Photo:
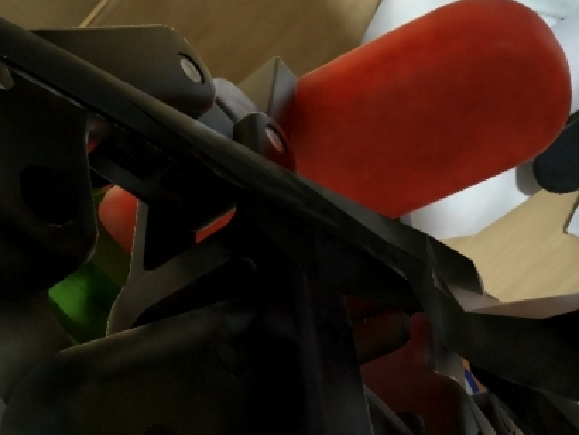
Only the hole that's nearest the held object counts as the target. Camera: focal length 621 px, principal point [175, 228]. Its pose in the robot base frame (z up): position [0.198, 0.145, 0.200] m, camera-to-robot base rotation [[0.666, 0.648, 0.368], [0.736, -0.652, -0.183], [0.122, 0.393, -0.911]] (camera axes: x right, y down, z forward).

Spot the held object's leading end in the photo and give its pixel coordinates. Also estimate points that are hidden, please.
[150, 242]
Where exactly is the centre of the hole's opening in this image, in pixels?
[103, 316]
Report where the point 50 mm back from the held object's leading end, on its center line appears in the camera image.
[274, 184]
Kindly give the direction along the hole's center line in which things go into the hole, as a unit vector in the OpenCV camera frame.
[-0.68, 0.33, 0.65]
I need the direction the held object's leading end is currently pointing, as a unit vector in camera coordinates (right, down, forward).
[-0.65, 0.30, 0.70]
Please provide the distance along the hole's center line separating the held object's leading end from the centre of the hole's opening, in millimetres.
2 mm
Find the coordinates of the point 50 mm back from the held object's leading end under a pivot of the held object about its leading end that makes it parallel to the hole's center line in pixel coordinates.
[279, 179]
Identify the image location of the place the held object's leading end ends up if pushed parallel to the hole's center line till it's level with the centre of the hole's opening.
[146, 243]
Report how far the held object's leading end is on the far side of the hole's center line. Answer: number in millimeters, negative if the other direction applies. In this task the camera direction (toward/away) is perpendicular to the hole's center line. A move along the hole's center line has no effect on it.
27
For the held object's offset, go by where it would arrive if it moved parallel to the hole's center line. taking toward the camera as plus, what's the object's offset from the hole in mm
-27 mm
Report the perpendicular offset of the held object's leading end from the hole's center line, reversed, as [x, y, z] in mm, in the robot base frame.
[-2.5, -16.7, 25.8]
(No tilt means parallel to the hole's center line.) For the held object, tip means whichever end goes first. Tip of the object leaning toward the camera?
No
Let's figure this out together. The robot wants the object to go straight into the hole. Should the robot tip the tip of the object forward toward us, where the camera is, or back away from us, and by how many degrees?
Forward toward us, 4 degrees.
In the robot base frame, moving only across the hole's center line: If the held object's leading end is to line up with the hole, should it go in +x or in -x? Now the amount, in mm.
-x, 2 mm
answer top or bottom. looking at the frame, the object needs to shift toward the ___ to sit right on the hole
bottom
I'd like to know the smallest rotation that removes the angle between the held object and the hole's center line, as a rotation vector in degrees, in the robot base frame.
[-4, 1, -1]
